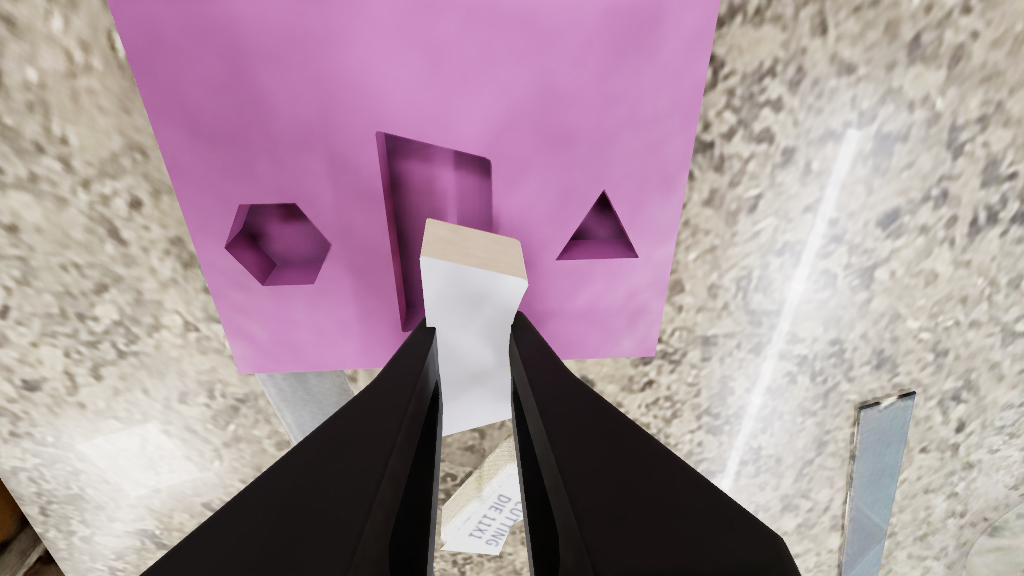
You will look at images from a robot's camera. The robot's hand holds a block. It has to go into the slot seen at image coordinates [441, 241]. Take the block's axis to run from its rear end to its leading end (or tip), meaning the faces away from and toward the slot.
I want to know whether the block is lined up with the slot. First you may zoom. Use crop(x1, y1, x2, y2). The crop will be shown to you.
crop(250, 30, 710, 490)
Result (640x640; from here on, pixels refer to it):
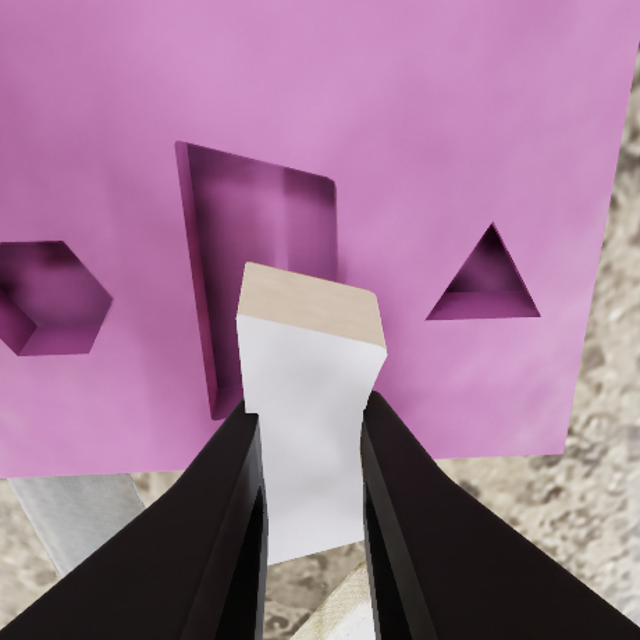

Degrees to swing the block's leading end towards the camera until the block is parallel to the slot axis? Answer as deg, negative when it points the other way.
-0.2

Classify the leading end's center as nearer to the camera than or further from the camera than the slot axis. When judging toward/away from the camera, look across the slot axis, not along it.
further

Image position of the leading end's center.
[316, 387]

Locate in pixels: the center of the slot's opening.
[267, 294]

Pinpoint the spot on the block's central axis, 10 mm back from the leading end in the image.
[317, 421]

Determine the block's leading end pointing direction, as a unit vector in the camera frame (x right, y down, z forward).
[-0.07, -0.52, 0.85]

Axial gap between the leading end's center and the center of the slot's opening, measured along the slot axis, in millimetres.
5.2 mm

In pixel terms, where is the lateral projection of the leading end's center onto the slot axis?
[265, 308]

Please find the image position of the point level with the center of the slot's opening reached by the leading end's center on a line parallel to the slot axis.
[316, 371]
